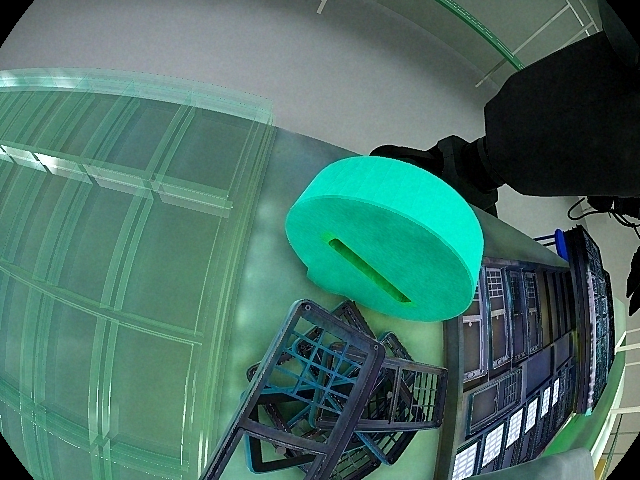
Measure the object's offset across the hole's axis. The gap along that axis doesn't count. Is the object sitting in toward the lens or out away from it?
in

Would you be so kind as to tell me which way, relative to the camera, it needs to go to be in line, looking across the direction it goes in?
Away from the camera

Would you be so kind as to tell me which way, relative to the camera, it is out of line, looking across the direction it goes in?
Toward the camera

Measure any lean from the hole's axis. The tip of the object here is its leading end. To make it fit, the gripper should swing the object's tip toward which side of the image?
Right

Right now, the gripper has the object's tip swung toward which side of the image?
Left

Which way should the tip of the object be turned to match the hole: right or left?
Right
